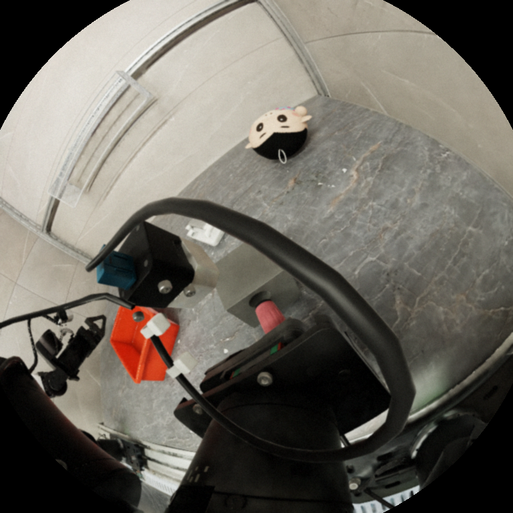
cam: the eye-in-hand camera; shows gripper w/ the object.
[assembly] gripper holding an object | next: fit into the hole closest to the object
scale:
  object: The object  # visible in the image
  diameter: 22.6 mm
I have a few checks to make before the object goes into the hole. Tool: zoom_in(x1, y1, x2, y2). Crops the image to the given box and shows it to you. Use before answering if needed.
zoom_in(210, 260, 310, 360)
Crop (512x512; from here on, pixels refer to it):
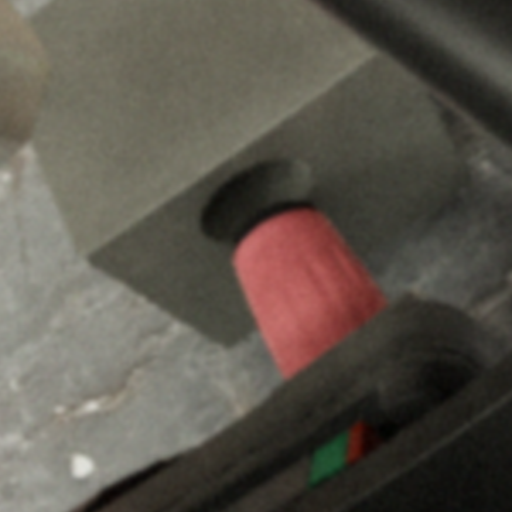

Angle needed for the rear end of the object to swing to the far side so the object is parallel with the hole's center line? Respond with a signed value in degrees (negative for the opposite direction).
-0.1
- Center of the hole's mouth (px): (256, 201)
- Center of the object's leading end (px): (270, 224)
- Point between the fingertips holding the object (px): (380, 392)
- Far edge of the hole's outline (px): (272, 227)
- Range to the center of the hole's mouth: 19.7 cm
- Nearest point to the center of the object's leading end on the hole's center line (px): (270, 223)
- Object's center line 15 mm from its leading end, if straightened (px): (306, 284)
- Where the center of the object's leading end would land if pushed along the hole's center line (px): (257, 202)
